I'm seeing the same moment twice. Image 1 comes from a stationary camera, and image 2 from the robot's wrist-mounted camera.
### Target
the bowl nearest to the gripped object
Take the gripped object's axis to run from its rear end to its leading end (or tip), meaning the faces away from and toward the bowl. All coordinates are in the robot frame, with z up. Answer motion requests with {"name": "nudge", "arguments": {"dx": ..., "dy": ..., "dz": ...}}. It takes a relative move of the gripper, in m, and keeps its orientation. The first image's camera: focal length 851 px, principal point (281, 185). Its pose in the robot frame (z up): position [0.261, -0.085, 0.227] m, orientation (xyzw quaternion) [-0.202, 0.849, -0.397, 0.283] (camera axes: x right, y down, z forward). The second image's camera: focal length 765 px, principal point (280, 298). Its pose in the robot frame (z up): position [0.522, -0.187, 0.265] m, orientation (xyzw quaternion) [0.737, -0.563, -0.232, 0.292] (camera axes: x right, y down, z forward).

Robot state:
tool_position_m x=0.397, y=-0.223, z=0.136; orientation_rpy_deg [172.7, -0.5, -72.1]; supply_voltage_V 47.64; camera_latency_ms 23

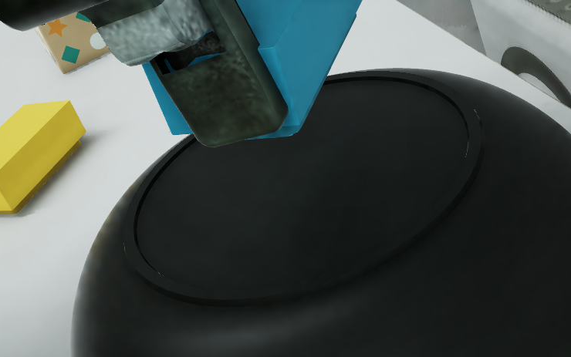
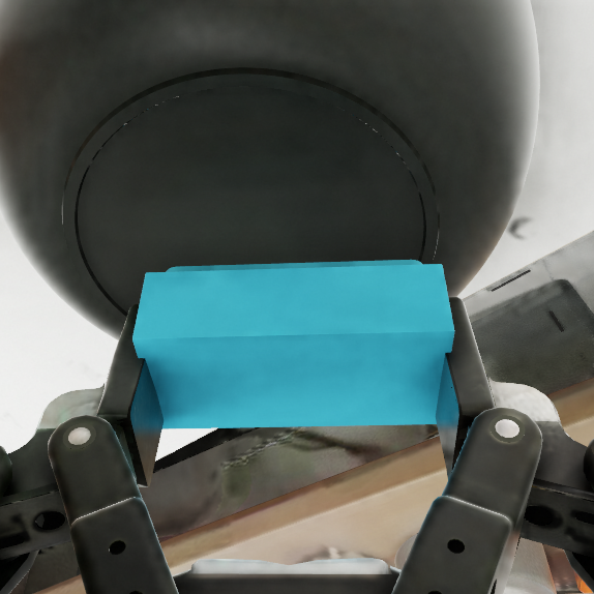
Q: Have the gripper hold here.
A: {"name": "nudge", "arguments": {"dx": 0.000, "dy": 0.000, "dz": 0.000}}
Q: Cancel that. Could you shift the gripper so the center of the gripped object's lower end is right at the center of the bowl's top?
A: {"name": "nudge", "arguments": {"dx": -0.003, "dy": 0.011, "dz": -0.022}}
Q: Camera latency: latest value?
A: 23 ms
